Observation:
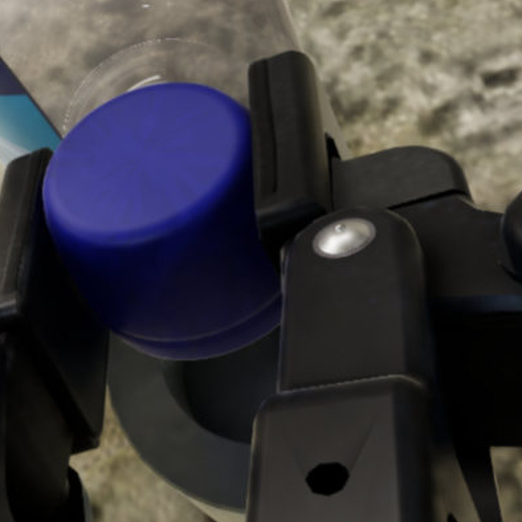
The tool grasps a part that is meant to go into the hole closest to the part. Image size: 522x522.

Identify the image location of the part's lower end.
(207, 267)
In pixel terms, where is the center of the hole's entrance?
(258, 338)
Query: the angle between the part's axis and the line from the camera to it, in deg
42
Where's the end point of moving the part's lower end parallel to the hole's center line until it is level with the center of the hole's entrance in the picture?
(263, 348)
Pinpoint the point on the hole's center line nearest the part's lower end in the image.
(202, 256)
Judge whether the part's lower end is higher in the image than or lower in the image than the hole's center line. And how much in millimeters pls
1.6 mm lower
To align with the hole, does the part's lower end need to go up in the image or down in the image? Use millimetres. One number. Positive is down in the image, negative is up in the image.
-1.6
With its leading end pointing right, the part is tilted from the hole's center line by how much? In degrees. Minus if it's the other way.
2
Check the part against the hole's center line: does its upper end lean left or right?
left
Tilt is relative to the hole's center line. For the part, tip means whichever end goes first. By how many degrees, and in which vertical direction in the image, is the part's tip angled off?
16° down
